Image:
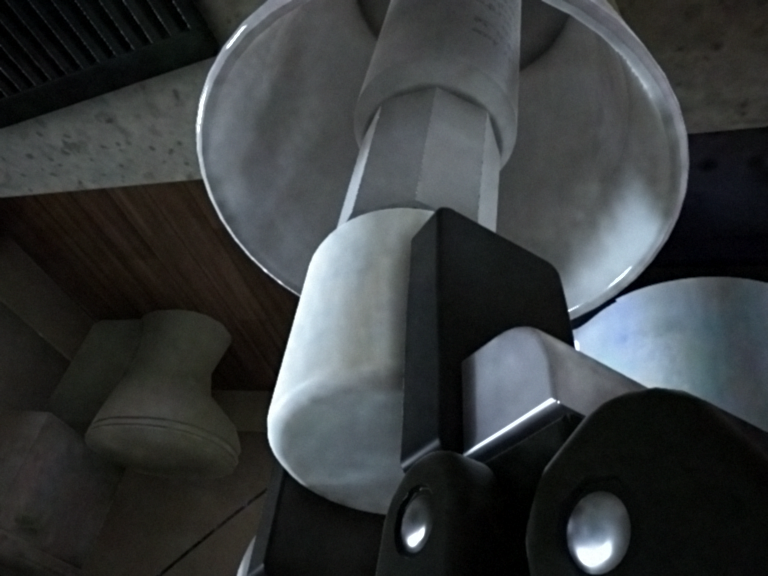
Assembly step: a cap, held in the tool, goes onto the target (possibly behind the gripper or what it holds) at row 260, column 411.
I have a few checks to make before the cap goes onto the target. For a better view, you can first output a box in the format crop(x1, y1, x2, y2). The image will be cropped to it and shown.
crop(240, 130, 640, 530)
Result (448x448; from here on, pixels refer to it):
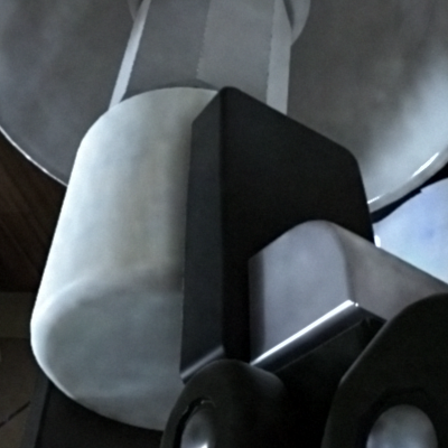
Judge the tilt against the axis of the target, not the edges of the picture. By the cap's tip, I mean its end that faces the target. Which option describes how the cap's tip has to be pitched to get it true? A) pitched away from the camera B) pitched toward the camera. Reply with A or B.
B
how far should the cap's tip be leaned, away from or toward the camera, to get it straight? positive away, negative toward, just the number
-9°
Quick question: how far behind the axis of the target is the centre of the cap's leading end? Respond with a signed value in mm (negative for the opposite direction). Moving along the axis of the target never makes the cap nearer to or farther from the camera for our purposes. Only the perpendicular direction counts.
+0.8
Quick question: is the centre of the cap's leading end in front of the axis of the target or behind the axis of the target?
Behind
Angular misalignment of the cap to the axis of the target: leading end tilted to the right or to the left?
Left
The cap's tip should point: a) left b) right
b
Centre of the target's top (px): (191, 146)
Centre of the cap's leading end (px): (188, 174)
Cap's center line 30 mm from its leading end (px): (170, 339)
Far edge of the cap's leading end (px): (176, 246)
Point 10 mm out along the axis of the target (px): (183, 196)
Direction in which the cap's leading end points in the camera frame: [0.10, -0.67, 0.74]
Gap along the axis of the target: 5.1 mm
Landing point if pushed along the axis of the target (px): (192, 149)
